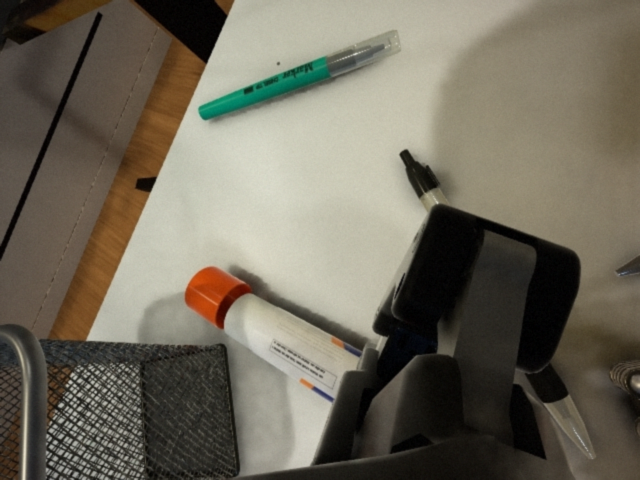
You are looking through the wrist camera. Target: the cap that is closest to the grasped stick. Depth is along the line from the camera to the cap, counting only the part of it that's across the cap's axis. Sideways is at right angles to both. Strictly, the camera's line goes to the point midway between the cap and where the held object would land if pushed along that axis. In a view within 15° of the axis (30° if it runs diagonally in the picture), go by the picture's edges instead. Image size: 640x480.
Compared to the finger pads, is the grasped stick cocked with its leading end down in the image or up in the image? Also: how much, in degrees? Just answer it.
down, 0.5°
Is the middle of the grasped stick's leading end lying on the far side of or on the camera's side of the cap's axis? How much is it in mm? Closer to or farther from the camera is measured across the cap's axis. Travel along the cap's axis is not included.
far side, 2.4 mm
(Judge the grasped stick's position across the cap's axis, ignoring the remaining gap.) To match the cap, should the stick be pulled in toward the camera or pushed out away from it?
Pulled in
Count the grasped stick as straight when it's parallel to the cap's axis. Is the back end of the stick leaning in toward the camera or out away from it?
toward
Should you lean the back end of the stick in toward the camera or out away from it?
away
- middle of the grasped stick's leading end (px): (241, 314)
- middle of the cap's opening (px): (234, 306)
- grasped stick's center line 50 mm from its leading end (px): (317, 359)
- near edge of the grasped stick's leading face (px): (229, 307)
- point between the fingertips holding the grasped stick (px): (377, 388)
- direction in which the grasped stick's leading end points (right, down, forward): [-0.82, -0.32, 0.48]
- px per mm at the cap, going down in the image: 1.9
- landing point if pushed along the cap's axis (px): (235, 310)
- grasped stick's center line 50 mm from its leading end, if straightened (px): (317, 362)
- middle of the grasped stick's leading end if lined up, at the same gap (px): (241, 310)
